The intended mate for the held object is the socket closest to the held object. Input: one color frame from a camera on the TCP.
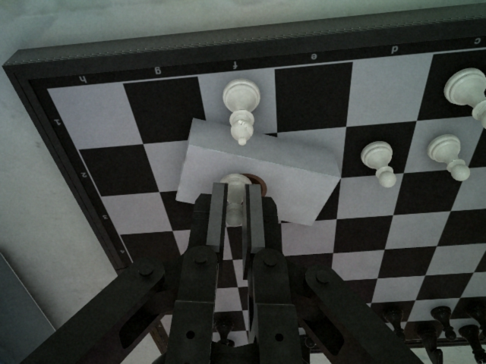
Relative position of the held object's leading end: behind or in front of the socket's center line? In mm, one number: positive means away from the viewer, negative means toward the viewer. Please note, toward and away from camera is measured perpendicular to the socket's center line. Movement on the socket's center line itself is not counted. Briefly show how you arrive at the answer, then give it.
Leading end at [235, 185], socket at [244, 190]
Gap along the axis ≈ 2.5 mm
Pushed straight in, it lands at [235, 181]
Its miss has a component of 8.3 px toward the viewer
Scale that way ≈ 1.46 px/mm
Offset = 8.3 / 1.46 = 5.7 mm
Answer: -5.7
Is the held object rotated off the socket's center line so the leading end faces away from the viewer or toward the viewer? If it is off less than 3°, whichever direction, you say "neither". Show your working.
If it were straight, the held object would be seen about 43° from end-on
It's seen about 42° from end-on
Its back end leans 43 - 42 = 1° toward the viewer, so its leading end points away from the viewer
Answer: neither
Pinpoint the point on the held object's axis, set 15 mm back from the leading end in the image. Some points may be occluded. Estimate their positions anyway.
[234, 207]
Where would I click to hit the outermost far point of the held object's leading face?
[235, 197]
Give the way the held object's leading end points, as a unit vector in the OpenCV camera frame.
[0.01, -0.67, 0.75]
